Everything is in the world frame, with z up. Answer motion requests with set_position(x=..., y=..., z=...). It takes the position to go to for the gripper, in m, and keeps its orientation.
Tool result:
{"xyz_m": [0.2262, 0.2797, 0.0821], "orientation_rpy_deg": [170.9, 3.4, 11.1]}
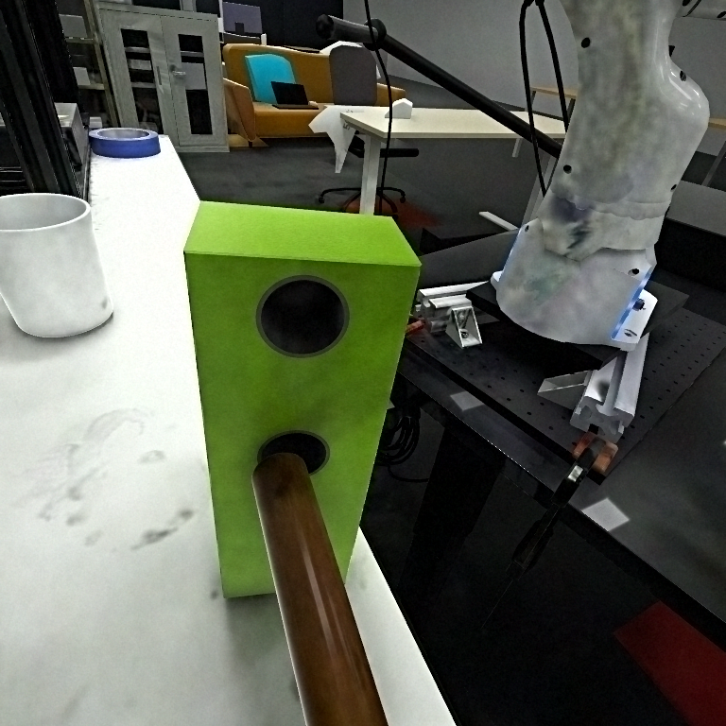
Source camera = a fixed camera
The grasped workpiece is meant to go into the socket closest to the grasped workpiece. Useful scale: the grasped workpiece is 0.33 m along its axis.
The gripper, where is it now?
[0.2262, 0.2797, 0.0821]
